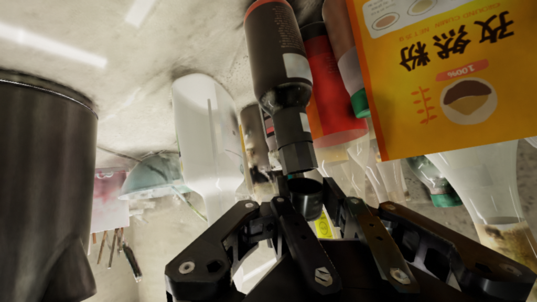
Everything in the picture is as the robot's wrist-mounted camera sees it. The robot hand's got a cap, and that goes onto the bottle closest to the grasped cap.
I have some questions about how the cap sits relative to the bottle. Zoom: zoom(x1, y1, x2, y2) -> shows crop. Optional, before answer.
zoom(260, 130, 360, 230)
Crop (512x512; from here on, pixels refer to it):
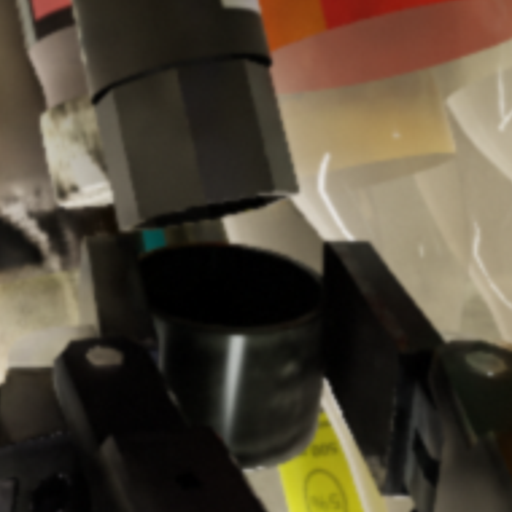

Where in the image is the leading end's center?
(224, 281)

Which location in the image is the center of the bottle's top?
(208, 212)

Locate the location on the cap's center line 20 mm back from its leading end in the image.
(217, 394)

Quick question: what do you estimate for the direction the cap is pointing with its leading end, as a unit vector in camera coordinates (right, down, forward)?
[0.01, -0.96, -0.28]

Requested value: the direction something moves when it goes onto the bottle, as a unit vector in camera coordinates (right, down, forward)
[-0.19, -0.96, 0.22]

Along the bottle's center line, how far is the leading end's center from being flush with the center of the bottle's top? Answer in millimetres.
10.9 mm

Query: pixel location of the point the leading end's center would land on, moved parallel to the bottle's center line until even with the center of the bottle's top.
(208, 214)

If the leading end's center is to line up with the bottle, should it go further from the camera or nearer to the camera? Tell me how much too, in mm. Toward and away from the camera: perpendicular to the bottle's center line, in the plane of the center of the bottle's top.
Unclear from this view: probably between 17.0 mm nearer and 2.0 mm further. I'd look again from closer, or from another side.

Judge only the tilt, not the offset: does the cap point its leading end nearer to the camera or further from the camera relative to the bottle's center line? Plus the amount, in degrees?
Nearer, 28 deg

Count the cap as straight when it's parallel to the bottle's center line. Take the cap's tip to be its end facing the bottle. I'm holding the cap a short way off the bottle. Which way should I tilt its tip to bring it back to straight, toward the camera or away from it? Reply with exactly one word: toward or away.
away

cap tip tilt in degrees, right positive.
15

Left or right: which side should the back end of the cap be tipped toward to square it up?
Right

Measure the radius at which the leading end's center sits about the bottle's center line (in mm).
2.4 mm
